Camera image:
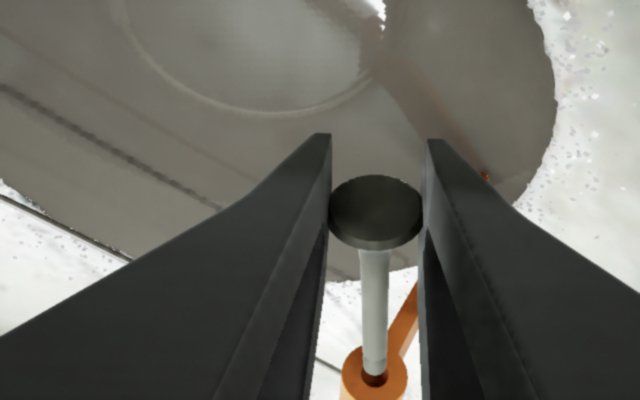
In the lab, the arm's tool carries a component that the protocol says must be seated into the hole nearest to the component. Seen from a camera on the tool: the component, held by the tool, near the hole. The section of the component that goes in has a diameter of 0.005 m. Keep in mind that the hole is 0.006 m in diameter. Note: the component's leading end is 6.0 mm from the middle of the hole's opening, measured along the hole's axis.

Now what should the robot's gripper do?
Tilt the component's back end 5° right and 5° towards the camera, pivoting on its leading end. Shift the component 1 mm away from the camera. Then push it straight in.

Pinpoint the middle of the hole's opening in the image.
(374, 374)

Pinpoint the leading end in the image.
(374, 365)

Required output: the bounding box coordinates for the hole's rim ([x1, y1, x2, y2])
[361, 361, 388, 387]

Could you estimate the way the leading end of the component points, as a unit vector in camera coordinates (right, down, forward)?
[0.06, 0.67, 0.74]

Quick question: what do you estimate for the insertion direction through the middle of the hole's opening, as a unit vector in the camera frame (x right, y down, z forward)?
[-0.01, 0.59, 0.81]

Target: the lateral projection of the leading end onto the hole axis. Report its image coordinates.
(376, 363)

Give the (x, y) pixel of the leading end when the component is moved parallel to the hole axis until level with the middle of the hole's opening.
(372, 376)

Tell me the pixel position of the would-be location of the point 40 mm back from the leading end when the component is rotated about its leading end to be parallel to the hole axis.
(393, 268)
